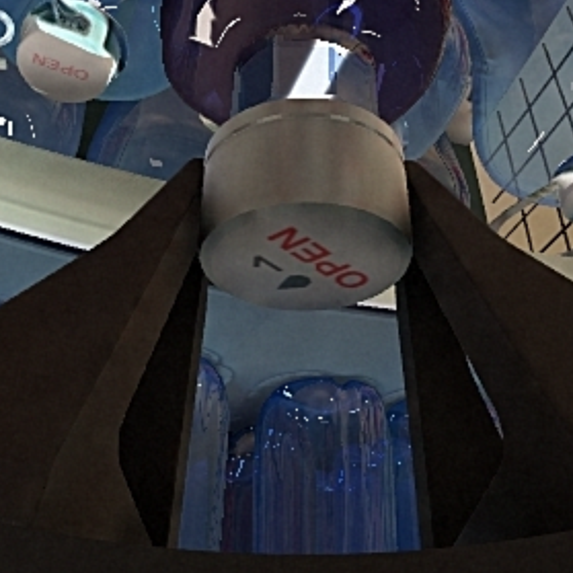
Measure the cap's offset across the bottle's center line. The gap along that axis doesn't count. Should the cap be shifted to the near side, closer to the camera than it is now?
No

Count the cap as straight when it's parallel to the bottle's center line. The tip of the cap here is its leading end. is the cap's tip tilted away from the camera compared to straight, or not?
no

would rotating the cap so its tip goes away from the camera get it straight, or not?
yes
